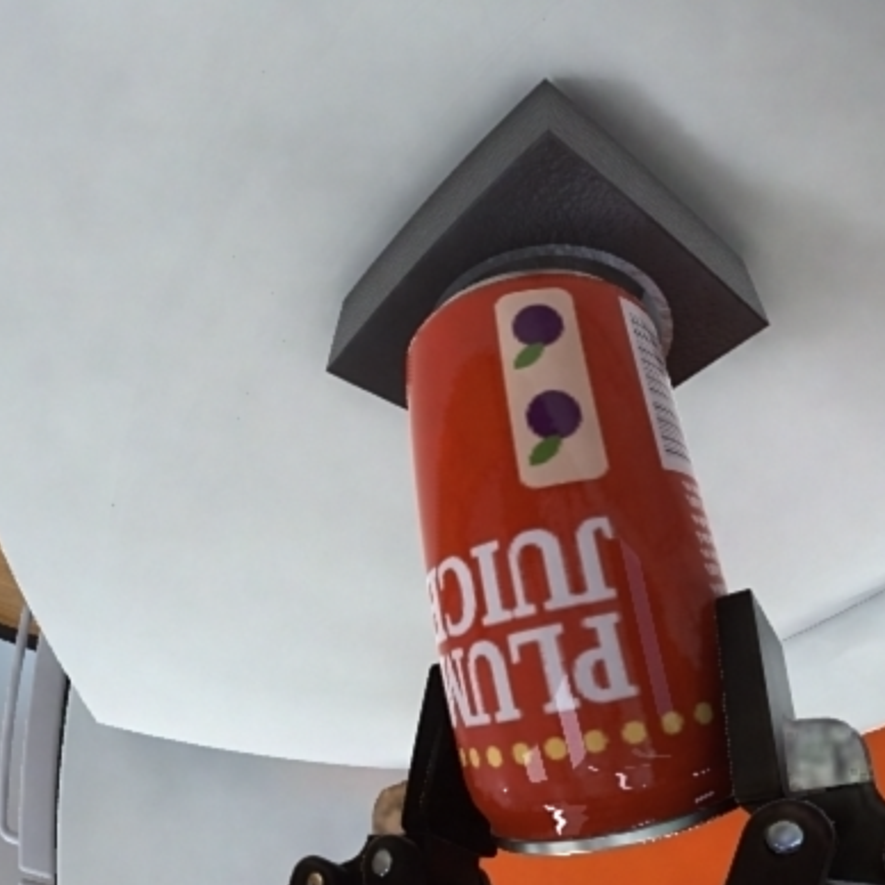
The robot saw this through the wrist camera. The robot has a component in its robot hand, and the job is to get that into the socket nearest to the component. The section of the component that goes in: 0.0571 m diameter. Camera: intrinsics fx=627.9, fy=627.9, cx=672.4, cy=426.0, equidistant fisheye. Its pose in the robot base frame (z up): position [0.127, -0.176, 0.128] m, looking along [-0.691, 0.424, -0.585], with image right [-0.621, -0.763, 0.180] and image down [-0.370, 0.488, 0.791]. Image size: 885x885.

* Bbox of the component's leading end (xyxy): [421, 264, 631, 386]
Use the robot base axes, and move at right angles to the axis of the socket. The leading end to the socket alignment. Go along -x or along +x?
-x
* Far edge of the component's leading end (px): [530, 384]
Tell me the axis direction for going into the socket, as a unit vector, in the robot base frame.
[0.00, 0.00, -1.00]
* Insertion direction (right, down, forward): [-0.18, -0.79, 0.59]
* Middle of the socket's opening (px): [550, 345]
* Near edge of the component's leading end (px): [525, 266]
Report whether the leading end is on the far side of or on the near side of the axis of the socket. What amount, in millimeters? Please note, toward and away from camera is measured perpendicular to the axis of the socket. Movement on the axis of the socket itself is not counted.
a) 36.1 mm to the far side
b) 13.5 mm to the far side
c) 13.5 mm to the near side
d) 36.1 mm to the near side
c
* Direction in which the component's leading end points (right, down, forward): [-0.24, -0.90, 0.37]
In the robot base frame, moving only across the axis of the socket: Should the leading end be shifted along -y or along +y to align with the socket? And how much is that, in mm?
+y, 6.0 mm
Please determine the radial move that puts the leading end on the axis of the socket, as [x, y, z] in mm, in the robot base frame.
[-13.2, 6.0, 0.0]
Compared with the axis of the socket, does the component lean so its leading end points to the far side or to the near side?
Near side
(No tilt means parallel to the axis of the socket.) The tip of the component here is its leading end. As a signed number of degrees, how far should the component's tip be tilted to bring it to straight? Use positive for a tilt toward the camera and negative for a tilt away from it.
-13.1°
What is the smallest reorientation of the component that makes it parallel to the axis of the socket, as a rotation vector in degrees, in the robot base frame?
[6, 13, 0]
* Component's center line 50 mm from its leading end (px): [566, 544]
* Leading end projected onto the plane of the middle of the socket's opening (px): [527, 307]
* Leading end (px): [527, 333]
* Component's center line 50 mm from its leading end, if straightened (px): [538, 525]
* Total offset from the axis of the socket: 14.5 mm
